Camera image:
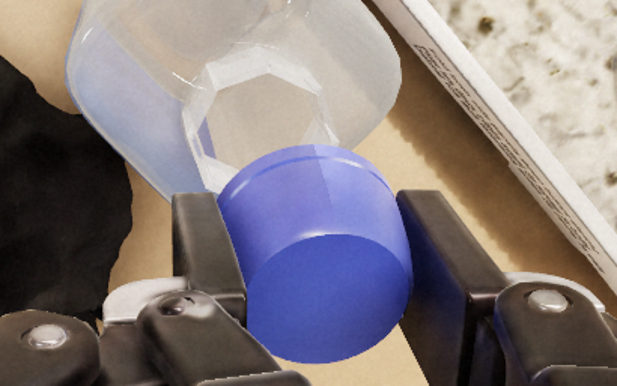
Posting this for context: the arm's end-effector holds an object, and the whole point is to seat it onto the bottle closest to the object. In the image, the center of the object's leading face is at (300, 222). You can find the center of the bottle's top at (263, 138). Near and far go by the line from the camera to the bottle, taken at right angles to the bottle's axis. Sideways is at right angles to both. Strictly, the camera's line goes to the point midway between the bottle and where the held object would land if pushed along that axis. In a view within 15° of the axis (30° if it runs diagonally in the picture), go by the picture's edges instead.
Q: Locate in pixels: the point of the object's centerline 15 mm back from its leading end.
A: (318, 275)

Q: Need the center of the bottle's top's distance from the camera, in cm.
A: 17.6 cm

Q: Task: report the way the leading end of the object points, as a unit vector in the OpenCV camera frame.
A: [-0.04, -0.51, 0.86]

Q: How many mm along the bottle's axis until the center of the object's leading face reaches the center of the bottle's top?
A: 5.4 mm

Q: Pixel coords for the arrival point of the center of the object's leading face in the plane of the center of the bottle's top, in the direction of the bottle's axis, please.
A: (295, 211)

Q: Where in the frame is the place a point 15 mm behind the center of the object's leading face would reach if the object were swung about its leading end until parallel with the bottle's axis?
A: (316, 255)

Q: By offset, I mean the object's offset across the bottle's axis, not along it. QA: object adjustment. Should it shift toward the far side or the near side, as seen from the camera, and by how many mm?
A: Near side, 14.6 mm

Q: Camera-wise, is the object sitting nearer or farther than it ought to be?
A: farther

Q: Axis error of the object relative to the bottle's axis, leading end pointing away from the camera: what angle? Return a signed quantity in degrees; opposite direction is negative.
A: -13.5

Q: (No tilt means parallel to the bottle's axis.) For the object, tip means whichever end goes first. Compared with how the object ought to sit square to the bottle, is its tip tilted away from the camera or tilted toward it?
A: Toward it
